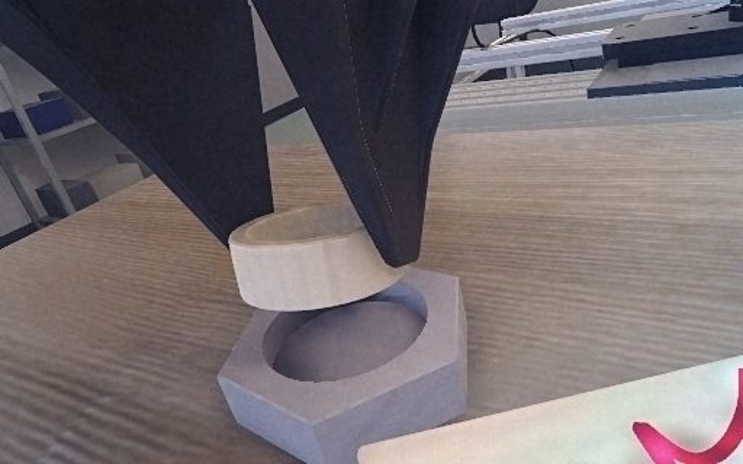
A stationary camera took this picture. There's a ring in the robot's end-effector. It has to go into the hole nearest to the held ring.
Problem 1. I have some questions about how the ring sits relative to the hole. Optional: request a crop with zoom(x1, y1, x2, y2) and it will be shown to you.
zoom(150, 114, 500, 464)
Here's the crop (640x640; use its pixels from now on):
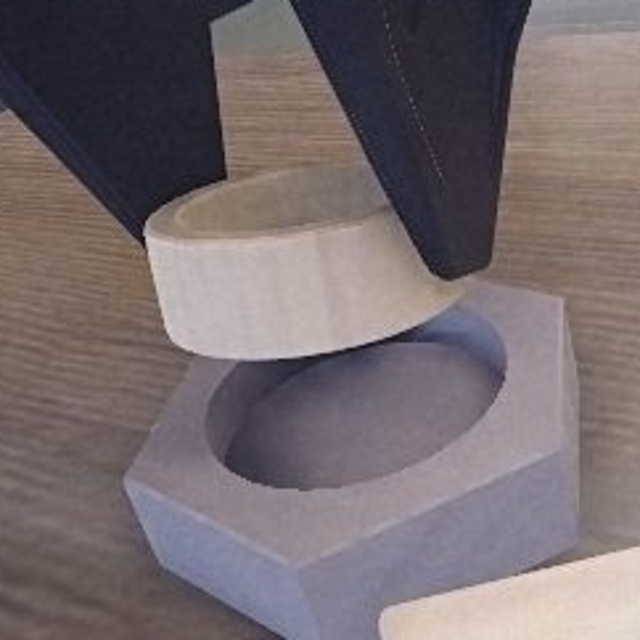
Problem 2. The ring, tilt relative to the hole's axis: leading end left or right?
Left
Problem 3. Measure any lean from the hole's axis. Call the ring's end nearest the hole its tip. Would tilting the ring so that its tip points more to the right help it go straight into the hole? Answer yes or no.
yes
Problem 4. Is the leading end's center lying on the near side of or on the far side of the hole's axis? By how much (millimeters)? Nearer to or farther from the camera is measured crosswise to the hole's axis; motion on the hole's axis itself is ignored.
Near side, 2.0 mm
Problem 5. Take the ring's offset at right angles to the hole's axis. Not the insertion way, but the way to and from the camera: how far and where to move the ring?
2.0 mm farther from the camera
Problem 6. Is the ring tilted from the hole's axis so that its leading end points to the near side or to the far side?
Near side
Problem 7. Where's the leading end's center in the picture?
(320, 295)
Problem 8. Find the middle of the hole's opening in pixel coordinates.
(354, 381)
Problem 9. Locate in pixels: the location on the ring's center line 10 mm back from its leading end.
(307, 226)
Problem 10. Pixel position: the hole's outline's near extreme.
(384, 477)
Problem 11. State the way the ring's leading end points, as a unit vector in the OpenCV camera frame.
[0.15, 0.95, 0.26]
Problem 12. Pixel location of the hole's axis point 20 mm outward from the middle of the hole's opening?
(319, 264)
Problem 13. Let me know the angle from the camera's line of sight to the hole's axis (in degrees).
57 deg
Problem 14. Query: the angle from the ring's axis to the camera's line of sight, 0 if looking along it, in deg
71 deg
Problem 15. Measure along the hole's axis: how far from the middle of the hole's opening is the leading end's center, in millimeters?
16.4 mm
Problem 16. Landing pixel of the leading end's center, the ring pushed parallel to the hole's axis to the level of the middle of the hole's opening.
(349, 390)
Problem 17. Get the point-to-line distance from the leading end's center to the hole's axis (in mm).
2.3 mm
